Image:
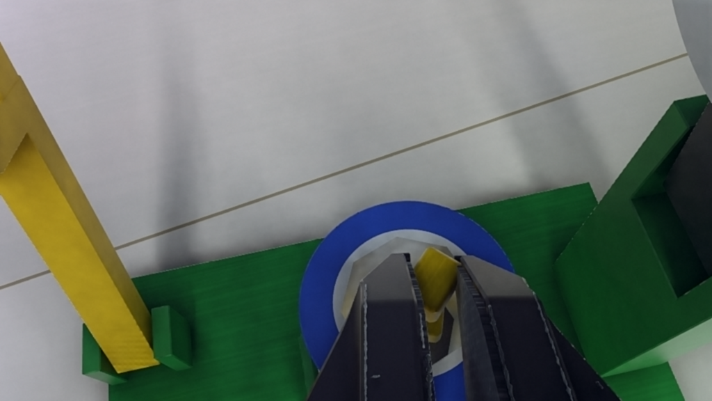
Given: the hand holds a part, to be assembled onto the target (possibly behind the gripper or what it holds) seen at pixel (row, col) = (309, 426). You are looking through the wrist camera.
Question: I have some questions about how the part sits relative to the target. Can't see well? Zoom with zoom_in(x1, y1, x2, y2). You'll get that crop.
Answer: zoom_in(360, 220, 500, 360)
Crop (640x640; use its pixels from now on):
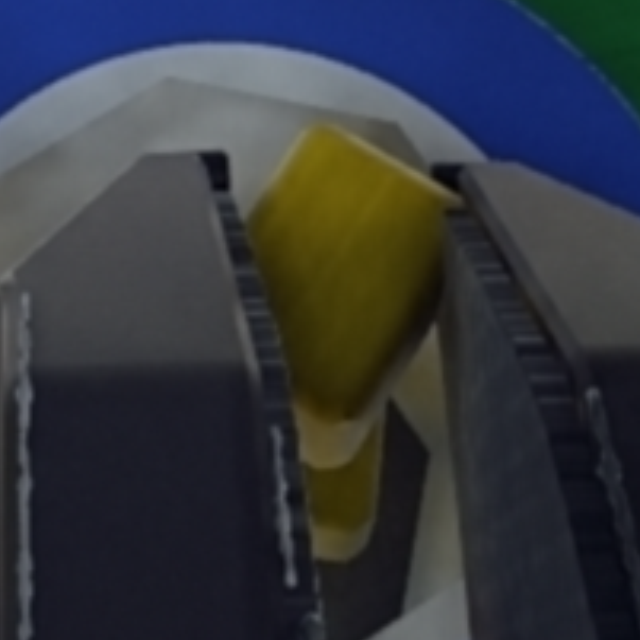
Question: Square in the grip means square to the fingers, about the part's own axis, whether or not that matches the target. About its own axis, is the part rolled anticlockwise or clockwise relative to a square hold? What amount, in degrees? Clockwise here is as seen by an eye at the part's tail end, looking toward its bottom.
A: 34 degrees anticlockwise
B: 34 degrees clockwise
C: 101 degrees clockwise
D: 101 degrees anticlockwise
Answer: B
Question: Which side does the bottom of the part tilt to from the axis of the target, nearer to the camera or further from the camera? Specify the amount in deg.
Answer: 0 degrees
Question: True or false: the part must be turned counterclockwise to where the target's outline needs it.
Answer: True
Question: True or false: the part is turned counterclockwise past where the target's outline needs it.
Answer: False
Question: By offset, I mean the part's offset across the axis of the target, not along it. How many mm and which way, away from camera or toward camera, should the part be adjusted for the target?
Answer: 2 mm away from the camera.
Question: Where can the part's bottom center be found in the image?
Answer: (319, 326)
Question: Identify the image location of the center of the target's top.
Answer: (303, 410)
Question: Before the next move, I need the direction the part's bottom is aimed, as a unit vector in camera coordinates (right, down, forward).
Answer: [0.05, 0.44, 0.89]
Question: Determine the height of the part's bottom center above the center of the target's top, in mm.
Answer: 20
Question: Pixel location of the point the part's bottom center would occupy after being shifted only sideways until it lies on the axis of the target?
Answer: (329, 278)
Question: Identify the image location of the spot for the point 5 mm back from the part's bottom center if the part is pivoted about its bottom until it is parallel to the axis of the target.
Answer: (327, 289)
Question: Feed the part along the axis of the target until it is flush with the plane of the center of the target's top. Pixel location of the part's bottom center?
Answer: (294, 452)
